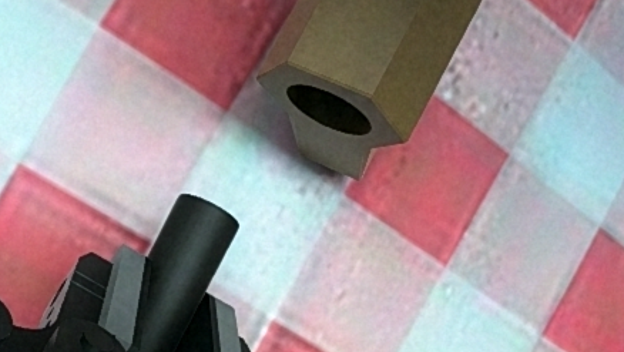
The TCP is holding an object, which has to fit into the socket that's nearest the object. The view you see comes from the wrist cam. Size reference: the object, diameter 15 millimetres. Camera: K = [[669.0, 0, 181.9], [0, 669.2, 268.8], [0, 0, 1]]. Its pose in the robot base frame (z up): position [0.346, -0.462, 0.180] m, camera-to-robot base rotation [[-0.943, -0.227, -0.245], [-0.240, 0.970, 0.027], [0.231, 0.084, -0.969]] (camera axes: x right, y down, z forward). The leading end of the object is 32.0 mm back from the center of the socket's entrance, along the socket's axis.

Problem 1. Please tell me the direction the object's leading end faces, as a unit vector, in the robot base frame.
[-0.27, -0.95, -0.13]
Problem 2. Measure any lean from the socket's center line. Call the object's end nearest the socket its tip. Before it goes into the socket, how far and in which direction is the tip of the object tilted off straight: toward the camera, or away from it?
7° away from the camera
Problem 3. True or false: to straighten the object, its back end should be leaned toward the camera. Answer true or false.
false
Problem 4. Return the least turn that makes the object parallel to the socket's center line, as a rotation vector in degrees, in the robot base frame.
[-7, 2, 1]
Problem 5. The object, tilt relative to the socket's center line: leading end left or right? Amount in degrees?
left, 1 degree
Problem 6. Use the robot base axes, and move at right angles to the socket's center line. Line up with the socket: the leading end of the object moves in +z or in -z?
+z
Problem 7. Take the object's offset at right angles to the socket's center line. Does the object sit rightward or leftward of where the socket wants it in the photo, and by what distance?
Leftward, 13 mm
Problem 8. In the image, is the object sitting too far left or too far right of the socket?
Left
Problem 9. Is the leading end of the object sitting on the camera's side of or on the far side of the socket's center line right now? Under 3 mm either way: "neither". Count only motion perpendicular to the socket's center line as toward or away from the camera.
neither
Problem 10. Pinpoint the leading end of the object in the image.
x=209, y=211
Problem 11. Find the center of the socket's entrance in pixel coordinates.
x=328, y=110
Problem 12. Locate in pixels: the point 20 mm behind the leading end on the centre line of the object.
x=166, y=292
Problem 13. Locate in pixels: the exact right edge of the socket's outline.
x=369, y=132
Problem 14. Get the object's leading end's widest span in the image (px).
69 px
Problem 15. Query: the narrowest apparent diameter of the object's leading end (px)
18 px
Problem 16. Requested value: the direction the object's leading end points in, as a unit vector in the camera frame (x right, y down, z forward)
[0.45, -0.88, 0.16]
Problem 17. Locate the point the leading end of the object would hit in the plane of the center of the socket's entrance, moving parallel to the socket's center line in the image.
x=277, y=83
